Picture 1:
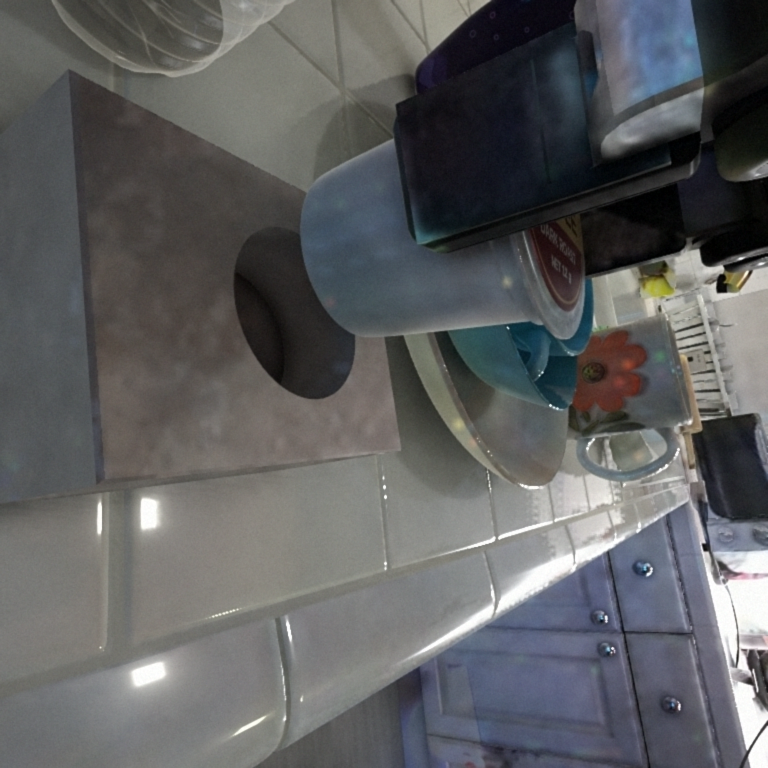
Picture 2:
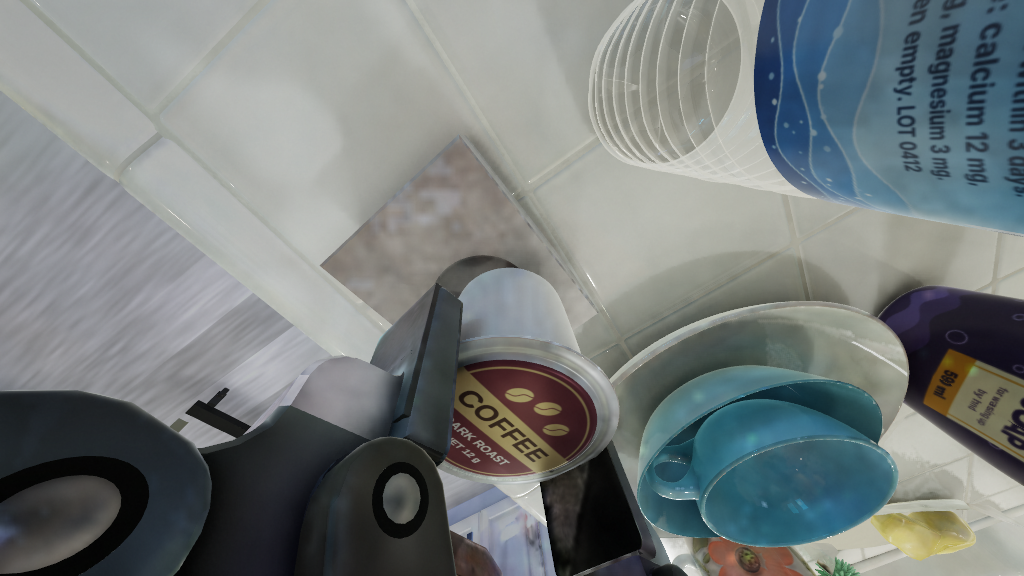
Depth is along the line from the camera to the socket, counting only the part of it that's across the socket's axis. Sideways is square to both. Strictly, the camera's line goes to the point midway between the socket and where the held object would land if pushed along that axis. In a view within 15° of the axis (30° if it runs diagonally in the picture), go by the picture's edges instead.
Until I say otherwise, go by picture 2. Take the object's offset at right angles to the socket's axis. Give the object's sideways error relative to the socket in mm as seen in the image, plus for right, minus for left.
+9.6 mm

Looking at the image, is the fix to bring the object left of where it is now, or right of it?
The fix is to bring it left.

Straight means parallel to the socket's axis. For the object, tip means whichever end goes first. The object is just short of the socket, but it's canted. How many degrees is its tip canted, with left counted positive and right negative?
-5°

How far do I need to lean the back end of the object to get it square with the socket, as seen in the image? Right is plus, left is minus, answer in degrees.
5°

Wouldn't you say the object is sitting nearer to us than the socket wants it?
Yes

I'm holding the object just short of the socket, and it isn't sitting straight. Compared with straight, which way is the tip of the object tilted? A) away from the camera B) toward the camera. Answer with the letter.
B
